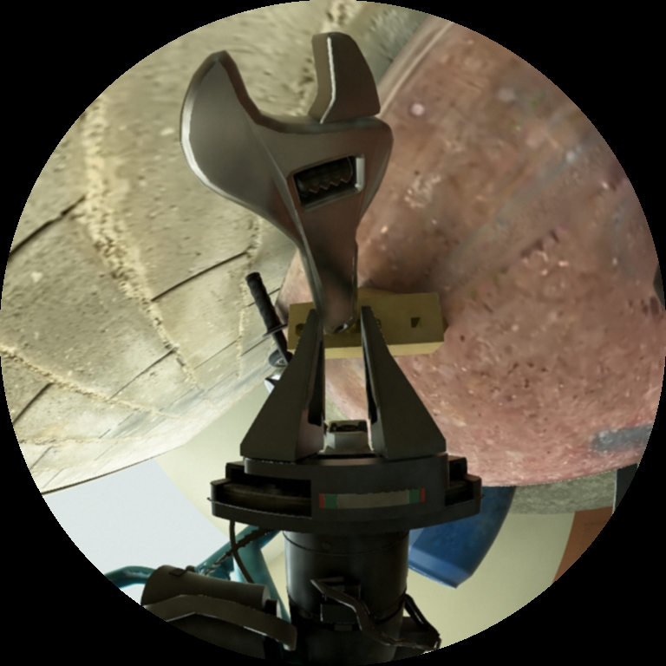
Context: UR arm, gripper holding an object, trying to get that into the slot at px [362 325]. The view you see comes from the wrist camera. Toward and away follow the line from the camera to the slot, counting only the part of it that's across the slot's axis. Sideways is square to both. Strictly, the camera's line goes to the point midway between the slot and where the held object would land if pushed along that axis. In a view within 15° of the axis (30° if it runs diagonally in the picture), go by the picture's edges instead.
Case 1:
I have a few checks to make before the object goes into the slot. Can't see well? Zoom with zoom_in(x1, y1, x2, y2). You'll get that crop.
zoom_in(280, 240, 430, 390)
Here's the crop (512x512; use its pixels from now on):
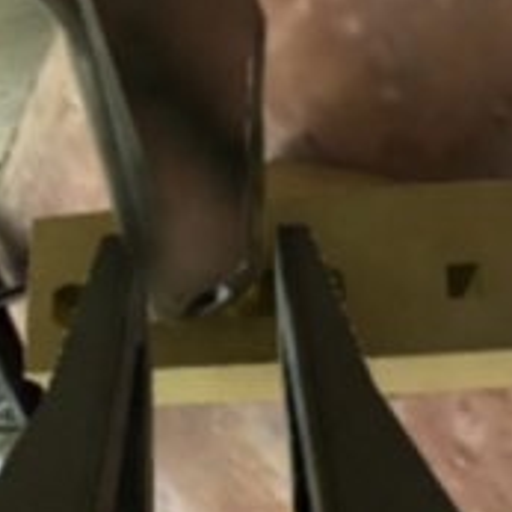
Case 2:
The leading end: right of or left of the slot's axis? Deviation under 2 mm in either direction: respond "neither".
left
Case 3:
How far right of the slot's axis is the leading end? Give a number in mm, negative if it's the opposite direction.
-15
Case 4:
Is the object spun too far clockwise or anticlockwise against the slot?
anticlockwise
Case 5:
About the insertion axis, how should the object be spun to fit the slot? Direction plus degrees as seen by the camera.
CW 25°
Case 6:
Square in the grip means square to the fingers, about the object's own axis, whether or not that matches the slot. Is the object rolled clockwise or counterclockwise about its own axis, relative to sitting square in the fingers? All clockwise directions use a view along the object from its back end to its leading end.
counterclockwise
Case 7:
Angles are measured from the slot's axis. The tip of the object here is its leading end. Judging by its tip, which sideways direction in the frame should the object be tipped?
Right
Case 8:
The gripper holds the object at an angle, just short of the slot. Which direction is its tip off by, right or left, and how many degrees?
Left, 8 degrees
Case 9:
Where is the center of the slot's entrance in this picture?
(282, 291)
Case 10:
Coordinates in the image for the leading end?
(208, 302)
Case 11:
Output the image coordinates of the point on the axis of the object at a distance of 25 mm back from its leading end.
(201, 259)
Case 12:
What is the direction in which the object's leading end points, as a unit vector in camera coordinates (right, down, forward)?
[0.08, 0.28, 0.96]
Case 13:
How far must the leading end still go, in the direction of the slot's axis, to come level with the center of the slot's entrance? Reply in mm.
1 mm
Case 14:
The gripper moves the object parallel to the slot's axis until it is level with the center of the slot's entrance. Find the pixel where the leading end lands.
(209, 304)
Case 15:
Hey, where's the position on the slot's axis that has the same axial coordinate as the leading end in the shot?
(282, 290)
